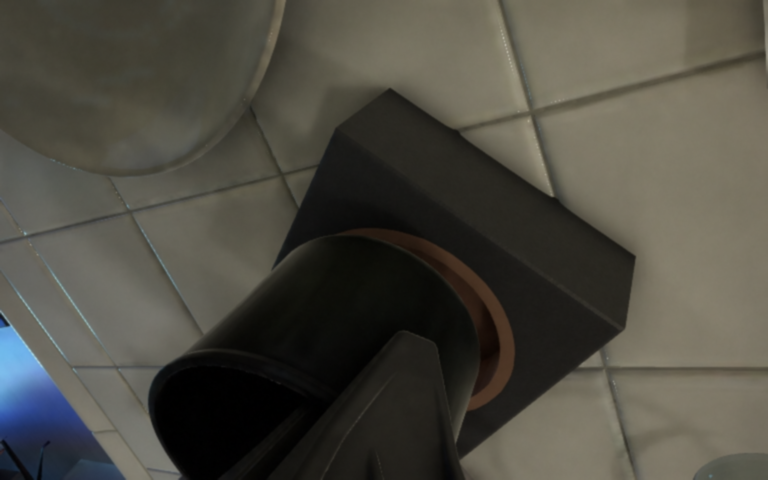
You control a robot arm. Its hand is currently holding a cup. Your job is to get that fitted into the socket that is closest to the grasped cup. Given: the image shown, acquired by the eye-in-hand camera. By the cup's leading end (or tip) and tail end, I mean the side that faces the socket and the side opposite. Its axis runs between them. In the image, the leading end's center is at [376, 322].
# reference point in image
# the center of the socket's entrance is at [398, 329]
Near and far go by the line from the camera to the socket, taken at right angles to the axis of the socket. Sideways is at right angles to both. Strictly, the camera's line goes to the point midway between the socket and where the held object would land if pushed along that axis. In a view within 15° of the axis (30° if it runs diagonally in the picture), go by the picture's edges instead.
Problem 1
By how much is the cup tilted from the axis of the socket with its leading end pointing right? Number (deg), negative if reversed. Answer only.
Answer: -1.3
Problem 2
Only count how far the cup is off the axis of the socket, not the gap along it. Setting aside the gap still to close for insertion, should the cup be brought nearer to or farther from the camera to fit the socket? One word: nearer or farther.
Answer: farther
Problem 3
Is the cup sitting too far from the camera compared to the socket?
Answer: No
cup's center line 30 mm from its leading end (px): [334, 388]
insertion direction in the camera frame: [0.41, -0.50, 0.76]
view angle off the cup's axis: 47.5 degrees
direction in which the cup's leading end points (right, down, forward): [0.39, -0.51, 0.76]
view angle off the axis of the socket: 47.1 degrees
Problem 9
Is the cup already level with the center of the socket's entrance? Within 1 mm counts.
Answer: no
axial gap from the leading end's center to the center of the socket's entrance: 16 mm
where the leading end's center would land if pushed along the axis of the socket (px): [396, 294]
